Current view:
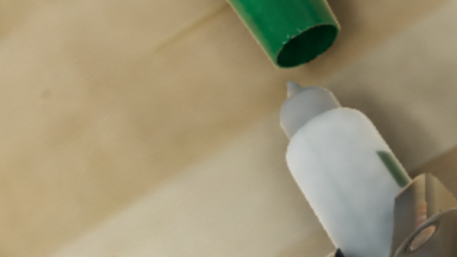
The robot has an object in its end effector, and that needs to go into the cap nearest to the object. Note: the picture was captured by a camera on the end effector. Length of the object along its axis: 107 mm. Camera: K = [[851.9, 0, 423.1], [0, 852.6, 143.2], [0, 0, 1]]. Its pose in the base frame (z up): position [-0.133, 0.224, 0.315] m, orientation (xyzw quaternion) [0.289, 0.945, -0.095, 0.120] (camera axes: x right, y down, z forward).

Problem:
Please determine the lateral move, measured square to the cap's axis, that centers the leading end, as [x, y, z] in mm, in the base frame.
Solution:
[-6.6, 0.0, -1.4]
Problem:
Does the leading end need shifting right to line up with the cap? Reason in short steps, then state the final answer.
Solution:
Leading end at (289, 82), cap at (307, 46)
Gap along the axis ≈ 4.6 mm
Pushed straight in, it lands at (278, 64)
Its miss has a component of 34.1 px left
Scale that way ≈ 5.07 px/mm
Offset = 34.1 / 5.07 = 6.7 mm
Answer: yes
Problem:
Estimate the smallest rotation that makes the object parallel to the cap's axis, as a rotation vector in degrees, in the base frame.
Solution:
[-13, 0, -5]
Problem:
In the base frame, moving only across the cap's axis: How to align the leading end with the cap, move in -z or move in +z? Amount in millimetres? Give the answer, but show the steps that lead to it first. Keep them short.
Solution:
Move right ≈ 6.7 mm, along [-0.97, 0.00, -0.25]
Move away from the camera ≈ -0.3 mm, along [0.25, 0.00, -0.97]
z: 6.7 × -0.25 + -0.3 × -0.97 = -1.4 mm
Answer: -z, 1.4 mm
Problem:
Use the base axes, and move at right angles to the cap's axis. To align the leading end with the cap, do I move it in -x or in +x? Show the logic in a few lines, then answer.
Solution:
Move right ≈ 6.7 mm, along [-0.97, 0.00, -0.25]
Move away from the camera ≈ -0.3 mm, along [0.25, 0.00, -0.97]
x: 6.7 × -0.97 + -0.3 × 0.25 = -6.6 mm
Answer: -x
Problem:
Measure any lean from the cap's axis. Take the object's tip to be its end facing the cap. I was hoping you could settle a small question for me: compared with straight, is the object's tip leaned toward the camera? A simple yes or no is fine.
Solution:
No
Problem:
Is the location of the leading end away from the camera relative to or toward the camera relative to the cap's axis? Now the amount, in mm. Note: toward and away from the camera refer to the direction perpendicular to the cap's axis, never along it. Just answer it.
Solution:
away, 0.3 mm
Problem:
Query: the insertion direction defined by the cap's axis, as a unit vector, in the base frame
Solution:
[0.00, -1.00, 0.00]
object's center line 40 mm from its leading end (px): (390, 239)
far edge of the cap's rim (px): (313, 58)
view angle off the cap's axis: 66°
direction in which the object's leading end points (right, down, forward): [-0.52, -0.72, 0.47]
